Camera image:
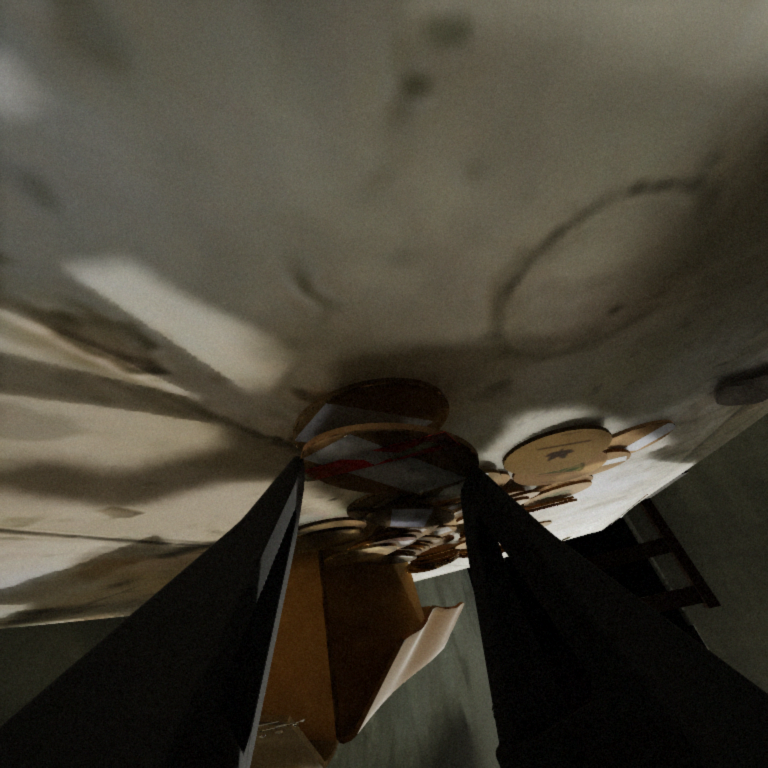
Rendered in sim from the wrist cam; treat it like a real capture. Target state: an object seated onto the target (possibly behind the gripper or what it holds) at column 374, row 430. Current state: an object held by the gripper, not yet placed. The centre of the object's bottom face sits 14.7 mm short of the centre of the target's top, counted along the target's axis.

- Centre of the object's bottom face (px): x=389, y=463
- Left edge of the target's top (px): x=296, y=448
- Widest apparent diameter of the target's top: 159 px
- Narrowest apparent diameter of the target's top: 75 px
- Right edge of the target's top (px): x=449, y=412
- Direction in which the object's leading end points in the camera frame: [0.03, -0.82, 0.56]
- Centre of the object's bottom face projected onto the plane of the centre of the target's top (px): x=380, y=423
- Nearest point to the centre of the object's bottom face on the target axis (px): x=382, y=469
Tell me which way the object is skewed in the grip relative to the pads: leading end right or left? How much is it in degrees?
Can't tell exactly from this view: probably between 7° left and 27° right. I'd look again from closer, or from another side.
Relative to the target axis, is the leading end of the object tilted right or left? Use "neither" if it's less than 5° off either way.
Right
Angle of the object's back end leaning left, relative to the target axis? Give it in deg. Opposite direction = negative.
13
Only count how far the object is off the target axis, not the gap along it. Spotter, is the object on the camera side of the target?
Yes
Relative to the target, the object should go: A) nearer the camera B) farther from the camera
B
